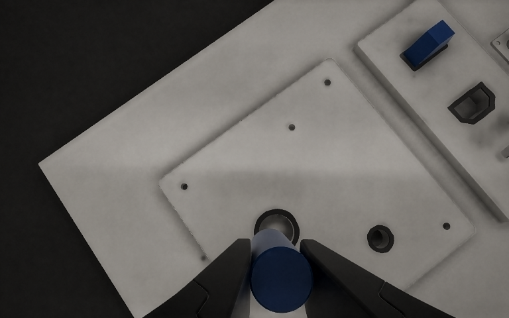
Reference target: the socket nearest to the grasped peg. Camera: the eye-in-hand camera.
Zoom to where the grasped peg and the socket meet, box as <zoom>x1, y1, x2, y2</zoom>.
<zoom>190, 198, 310, 318</zoom>
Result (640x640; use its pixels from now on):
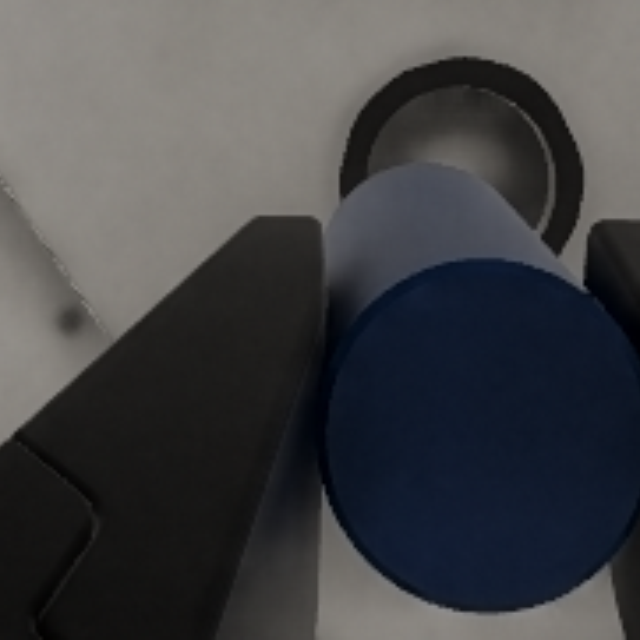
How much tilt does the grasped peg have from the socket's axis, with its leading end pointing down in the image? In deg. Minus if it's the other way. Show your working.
Leading end at (424, 272)
30 mm back along its center line: (457, 353)
If it were straight, that would be at (434, 320)
The difference has a component of 33.8 px down in the image
At about 18.02 px/mm, that's 33.8 / 18.02 = 1.9 mm
Its rear end leans asin(1.9 / 30) = 4° that way, so its leading end points up in the image
Answer: -4
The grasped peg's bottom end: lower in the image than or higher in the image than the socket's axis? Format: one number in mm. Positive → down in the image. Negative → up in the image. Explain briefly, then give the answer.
Leading end at (424, 272), socket at (460, 182)
Gap along the axis ≈ 28.4 mm
Pushed straight in, it lands at (418, 243)
Its miss has a component of 60.5 px down in the image
Scale that way ≈ 11.42 px/mm
Offset = 60.5 / 11.42 = 5.3 mm
Answer: 5.3
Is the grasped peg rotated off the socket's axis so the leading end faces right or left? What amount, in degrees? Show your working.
Leading end at (424, 272)
30 mm back along its center line: (457, 353)
If it were straight, that would be at (434, 320)
The difference has a component of 22.7 px right
At about 17.4 px/mm, that's 22.7 / 17.4 = 1.3 mm
Its rear end leans asin(1.3 / 30) = 2° that way, so its leading end points left
Answer: Left, 2 deg
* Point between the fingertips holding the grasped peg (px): (429, 306)
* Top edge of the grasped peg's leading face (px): (424, 161)
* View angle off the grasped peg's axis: 9 deg
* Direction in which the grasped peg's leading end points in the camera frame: [-0.02, 0.11, 0.99]
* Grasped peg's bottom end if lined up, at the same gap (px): (475, 199)
